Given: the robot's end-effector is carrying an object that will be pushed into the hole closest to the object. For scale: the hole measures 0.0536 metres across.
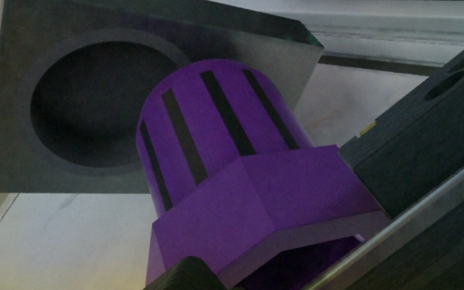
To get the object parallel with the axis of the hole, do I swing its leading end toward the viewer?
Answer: No

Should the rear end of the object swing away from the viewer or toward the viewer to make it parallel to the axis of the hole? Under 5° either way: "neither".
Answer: neither

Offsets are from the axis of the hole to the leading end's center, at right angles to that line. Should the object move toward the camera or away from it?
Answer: toward

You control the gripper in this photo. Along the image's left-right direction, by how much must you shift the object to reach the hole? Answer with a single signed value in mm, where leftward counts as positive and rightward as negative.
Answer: +29 mm

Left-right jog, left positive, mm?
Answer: 29 mm

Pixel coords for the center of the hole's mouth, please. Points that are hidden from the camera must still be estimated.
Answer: (114, 109)

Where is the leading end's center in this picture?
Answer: (205, 113)

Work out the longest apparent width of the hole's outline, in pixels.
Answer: 160 px

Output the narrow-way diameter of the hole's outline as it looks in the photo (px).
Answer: 125 px

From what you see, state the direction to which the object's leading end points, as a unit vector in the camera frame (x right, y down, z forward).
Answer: [-0.37, -0.62, 0.69]

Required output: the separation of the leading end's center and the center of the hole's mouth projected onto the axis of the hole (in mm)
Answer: 11 mm

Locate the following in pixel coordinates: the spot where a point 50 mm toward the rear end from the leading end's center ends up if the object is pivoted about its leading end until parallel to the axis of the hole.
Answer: (255, 216)

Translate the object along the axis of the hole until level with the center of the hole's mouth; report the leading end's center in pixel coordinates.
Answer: (197, 96)
